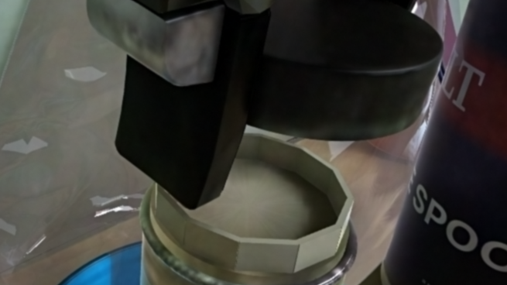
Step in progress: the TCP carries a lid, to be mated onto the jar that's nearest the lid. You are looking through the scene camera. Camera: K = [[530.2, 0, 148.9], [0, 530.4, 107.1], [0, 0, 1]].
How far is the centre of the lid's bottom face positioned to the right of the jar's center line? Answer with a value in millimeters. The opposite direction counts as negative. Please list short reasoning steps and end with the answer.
Bottom at (288, 71), jar at (251, 179)
Gap along the axis ≈ 27.2 mm
Pushed straight on, it lands at (268, 184)
Its miss has a component of 17.5 px to the right
Scale that way ≈ 4.58 px/mm
Offset = 17.5 / 4.58 = 3.8 mm
Final answer: 3.8

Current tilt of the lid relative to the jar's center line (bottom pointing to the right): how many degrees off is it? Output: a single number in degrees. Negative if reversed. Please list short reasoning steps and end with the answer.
Bottom at (288, 71)
10 mm back along its center line: (299, 24)
If it were straight, that would be at (296, 23)
The difference has a component of 3.1 px to the right
At about 5.41 px/mm, that's 3.1 / 5.41 = 0.6 mm
Its rear end leans asin(0.6 / 10) = 3° that way, so its bottom points to the left
Final answer: -3

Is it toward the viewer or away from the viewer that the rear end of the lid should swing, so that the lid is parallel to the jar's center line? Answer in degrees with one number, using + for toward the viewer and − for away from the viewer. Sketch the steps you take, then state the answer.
Bottom at (288, 71)
10 mm back along its center line: (299, 24)
If it were straight, that would be at (296, 23)
The difference has a component of 0.7 px toward the viewer
At about 1.52 px/mm, that's 0.7 / 1.52 = 0.5 mm
Its rear end leans asin(0.5 / 10) = 3° that way, so its bottom points away from the viewer
Final answer: -3
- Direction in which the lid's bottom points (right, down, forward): [-0.09, 0.86, 0.50]
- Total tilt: 4 degrees
